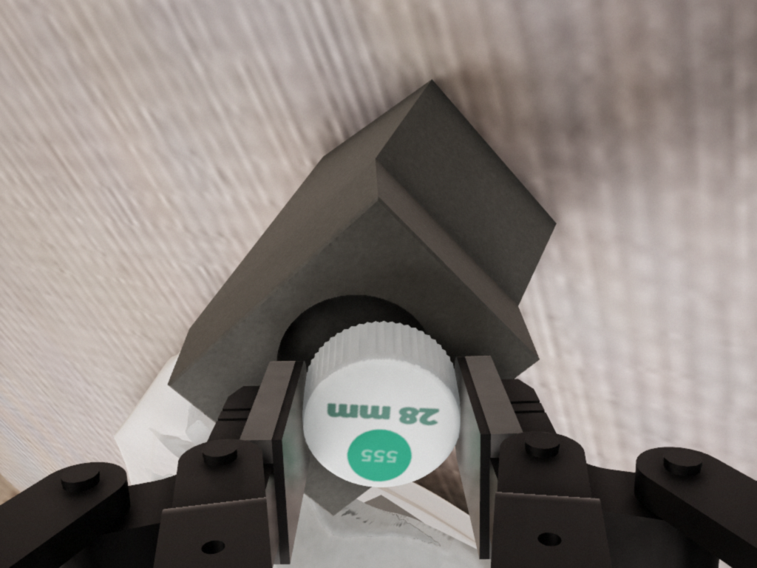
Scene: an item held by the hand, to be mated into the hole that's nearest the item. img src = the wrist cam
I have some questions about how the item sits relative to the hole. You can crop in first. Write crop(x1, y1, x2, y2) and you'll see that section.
crop(150, 170, 540, 560)
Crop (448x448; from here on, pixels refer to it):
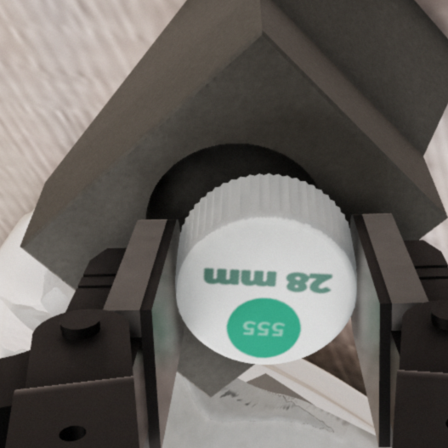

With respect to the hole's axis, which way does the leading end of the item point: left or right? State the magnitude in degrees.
right, 1 degree

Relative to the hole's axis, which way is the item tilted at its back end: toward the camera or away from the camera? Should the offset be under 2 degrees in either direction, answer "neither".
neither

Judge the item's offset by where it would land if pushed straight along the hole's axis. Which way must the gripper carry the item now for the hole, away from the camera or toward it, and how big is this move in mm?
Toward the camera, 2.8 mm.

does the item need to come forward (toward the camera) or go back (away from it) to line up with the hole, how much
forward, 2.8 mm

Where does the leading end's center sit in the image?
[265, 249]

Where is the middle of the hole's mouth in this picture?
[236, 224]

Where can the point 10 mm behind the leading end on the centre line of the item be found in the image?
[266, 282]

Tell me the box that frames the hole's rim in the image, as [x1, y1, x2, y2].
[145, 143, 326, 299]

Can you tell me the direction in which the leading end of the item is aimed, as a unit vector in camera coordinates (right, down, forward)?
[-0.01, -0.43, 0.90]

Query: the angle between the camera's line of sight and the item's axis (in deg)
33 degrees

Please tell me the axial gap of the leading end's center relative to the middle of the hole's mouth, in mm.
4.2 mm

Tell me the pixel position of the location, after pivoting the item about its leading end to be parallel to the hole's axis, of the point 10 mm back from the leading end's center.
[267, 282]

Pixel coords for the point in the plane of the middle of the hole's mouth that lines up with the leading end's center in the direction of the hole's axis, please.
[265, 237]

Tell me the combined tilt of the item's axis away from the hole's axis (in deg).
1 degree
